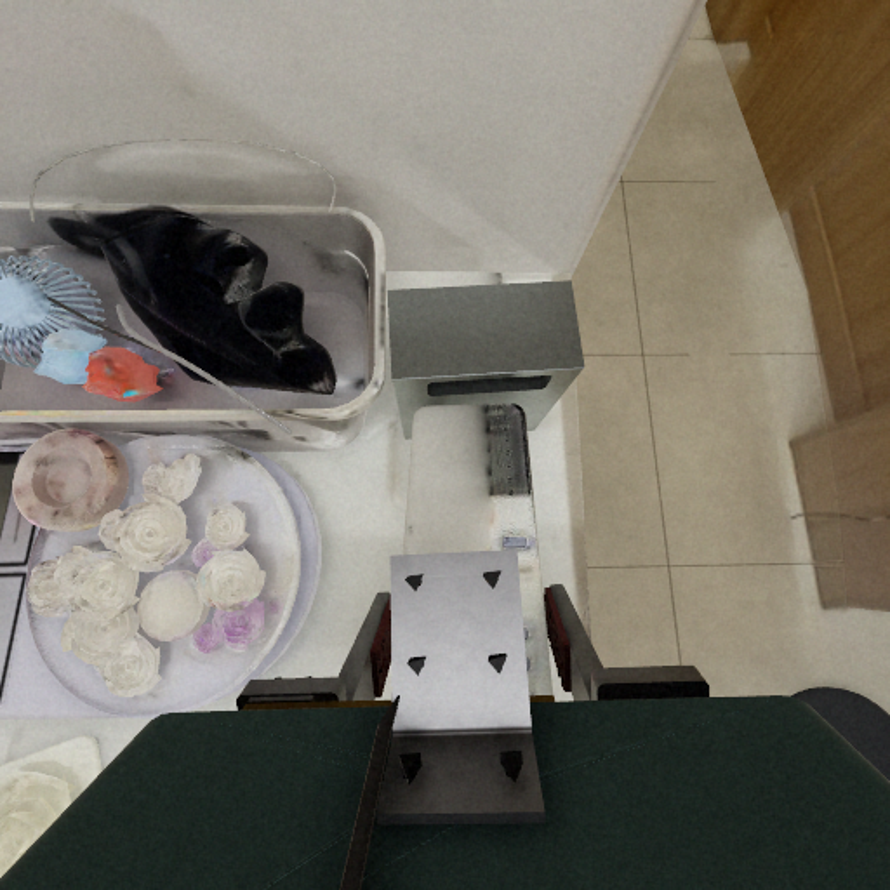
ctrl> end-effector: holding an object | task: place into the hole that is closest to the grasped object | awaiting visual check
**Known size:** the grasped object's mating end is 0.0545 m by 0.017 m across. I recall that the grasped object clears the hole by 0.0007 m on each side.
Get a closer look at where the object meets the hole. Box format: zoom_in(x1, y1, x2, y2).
zoom_in(330, 370, 590, 630)
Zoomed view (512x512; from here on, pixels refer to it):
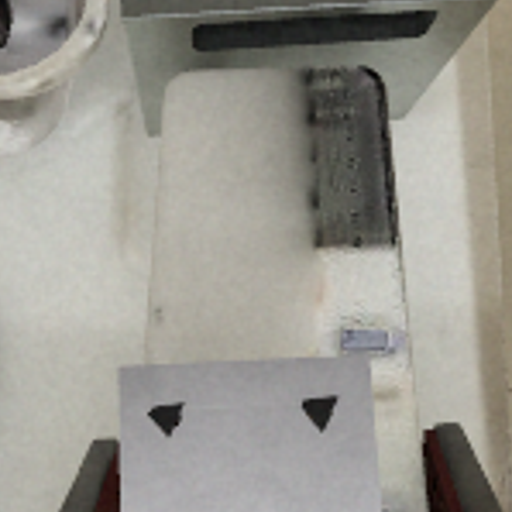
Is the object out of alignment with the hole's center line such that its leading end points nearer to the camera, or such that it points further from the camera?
further
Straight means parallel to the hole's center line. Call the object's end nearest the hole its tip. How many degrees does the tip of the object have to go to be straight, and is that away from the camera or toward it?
19°, toward the camera
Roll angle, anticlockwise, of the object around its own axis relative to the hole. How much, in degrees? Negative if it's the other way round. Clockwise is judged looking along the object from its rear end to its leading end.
+6
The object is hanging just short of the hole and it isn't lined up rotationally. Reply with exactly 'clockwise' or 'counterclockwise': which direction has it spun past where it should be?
counterclockwise
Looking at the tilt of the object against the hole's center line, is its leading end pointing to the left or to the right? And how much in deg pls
right, 3°
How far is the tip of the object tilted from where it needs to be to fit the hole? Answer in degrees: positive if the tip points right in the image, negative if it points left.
+3°
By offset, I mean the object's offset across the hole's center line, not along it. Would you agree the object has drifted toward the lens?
No
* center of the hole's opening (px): [312, 31]
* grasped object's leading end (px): [274, 82]
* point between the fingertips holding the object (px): [277, 473]
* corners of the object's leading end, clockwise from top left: [175, 66], [371, 59], [369, 97], [183, 103]
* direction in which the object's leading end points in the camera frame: [0.01, -0.85, 0.53]
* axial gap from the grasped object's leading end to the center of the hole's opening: 5 mm
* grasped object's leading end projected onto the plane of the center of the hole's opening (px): [272, 62]
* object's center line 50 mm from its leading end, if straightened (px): [292, 282]
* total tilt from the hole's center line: 19°
